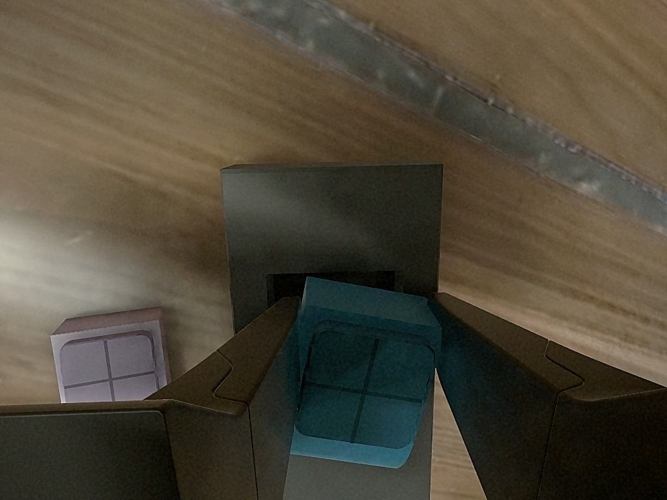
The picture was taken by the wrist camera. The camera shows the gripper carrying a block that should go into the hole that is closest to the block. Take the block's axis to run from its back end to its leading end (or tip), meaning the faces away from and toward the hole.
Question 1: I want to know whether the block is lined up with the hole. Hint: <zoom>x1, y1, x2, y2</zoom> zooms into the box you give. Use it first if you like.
<zoom>160, 190, 460, 490</zoom>
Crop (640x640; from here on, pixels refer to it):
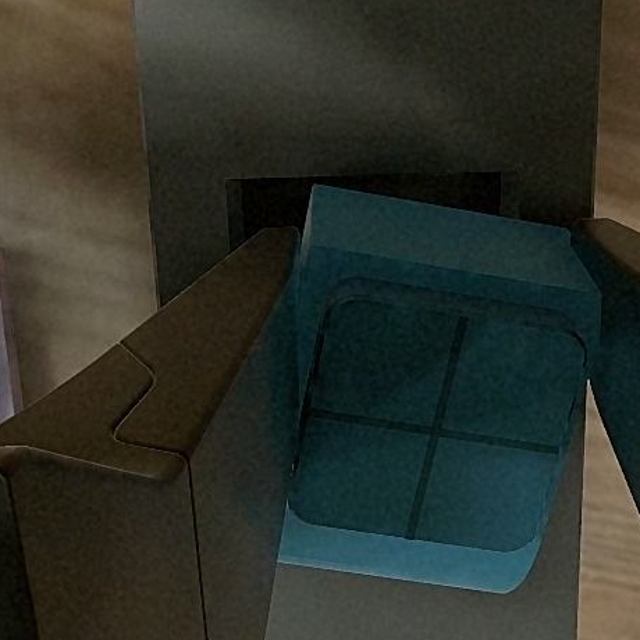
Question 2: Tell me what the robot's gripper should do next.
Twist the block 13° counterclockwise, as seen from its back end. Move the block 3.0 mm left and 1.4 mm to the near side. Then guide it straight in.
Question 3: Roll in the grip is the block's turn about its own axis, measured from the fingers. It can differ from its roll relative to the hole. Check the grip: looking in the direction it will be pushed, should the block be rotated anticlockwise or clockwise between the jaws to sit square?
It should be rotated anticlockwise between the jaws.
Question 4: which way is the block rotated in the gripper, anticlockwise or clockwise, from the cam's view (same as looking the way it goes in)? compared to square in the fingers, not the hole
clockwise
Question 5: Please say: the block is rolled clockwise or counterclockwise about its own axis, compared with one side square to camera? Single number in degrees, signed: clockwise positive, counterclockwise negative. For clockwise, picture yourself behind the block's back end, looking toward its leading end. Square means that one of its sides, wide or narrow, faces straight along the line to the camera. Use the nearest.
19
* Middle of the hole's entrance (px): x=376, y=367
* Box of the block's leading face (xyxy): [247, 182, 568, 552]
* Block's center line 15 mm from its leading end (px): x=411, y=448
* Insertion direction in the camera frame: [-0.02, -0.25, 0.97]
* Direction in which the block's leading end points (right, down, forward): [-0.04, -0.26, 0.96]
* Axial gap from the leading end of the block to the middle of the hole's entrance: 1.0 mm
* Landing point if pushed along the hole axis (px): x=401, y=375
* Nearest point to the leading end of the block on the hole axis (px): x=377, y=371
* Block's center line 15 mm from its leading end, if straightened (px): x=408, y=447
